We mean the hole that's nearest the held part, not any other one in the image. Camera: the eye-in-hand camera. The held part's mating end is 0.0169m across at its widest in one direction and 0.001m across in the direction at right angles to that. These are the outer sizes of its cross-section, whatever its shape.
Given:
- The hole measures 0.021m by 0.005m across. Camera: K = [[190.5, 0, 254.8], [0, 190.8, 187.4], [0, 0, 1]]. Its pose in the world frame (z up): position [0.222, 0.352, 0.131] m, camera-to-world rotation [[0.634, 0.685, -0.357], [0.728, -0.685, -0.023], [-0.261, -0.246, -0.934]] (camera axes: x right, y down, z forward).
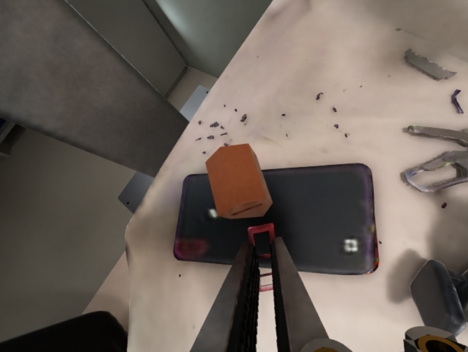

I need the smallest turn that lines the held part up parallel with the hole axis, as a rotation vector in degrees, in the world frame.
[-5, -11, 9]

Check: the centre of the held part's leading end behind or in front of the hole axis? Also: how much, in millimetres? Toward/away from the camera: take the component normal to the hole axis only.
Hard to tell from this view: probably between 1.0 mm in front and 11.0 mm behind. I'd look again from closer, or from another side.

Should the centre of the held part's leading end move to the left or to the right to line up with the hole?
left

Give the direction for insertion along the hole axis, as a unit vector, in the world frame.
[-0.92, 0.40, 0.00]

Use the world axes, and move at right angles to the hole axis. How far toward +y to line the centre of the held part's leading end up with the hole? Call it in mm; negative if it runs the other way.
-4.2

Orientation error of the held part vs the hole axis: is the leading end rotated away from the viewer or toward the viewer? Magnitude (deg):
toward, 14.0°

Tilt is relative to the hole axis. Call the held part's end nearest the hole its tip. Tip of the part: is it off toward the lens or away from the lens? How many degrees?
Toward the lens, 14.0°

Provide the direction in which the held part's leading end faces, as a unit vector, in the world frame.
[-0.82, 0.53, 0.21]

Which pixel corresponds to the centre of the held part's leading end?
[260, 224]

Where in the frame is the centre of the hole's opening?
[246, 209]

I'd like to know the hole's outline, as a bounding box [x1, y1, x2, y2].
[230, 203, 263, 215]

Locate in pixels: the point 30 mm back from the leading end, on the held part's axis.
[269, 274]

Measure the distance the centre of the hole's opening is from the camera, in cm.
12.0 cm

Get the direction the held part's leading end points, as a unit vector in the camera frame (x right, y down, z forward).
[-0.18, -0.98, 0.09]

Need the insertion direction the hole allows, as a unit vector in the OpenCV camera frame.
[-0.29, -0.90, 0.32]

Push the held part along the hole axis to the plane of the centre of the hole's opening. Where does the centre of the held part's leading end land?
[255, 208]

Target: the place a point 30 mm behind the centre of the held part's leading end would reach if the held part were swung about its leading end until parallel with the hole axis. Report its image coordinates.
[275, 275]
